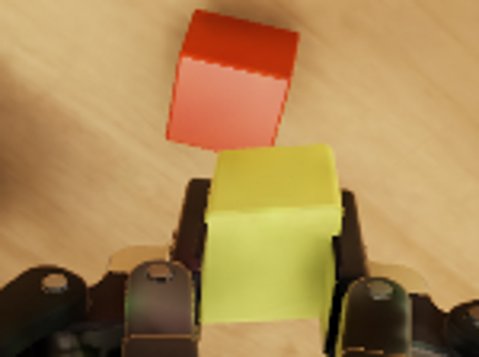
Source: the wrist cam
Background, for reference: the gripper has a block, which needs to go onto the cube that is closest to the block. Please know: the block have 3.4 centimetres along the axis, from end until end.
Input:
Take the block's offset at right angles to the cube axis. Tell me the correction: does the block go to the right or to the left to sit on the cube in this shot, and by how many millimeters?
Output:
To the left, 16 millimeters

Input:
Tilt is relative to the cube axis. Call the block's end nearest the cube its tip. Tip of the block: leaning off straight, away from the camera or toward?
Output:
Away

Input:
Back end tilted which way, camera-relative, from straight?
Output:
Toward the camera.

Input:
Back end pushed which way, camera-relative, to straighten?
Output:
Away from the camera.

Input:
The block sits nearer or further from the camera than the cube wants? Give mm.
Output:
Nearer, 5 mm.

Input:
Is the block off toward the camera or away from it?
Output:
toward

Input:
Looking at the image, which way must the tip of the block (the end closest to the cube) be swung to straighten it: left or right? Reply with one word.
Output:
right

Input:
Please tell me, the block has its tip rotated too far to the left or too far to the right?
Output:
Too far to the left.
